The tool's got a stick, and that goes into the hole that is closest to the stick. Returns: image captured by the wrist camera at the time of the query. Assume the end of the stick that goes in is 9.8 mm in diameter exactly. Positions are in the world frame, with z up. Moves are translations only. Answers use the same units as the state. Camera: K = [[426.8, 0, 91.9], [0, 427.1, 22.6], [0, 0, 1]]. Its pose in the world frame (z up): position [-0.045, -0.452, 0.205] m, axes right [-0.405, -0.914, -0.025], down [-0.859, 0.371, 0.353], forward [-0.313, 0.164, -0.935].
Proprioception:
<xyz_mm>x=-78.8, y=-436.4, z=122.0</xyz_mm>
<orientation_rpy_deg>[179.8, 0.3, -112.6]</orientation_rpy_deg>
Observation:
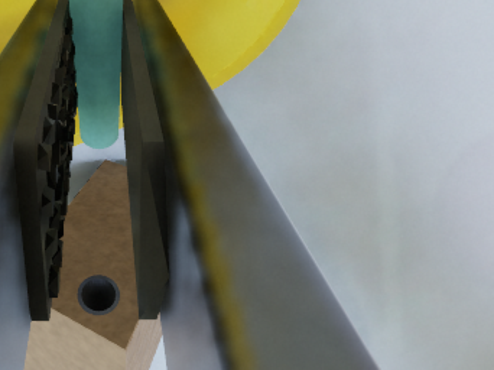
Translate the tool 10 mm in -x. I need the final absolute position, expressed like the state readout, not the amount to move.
x=-88.8, y=-436.4, z=122.0

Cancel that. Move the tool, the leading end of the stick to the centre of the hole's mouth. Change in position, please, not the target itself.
x=-59.5, y=26.3, z=-8.7
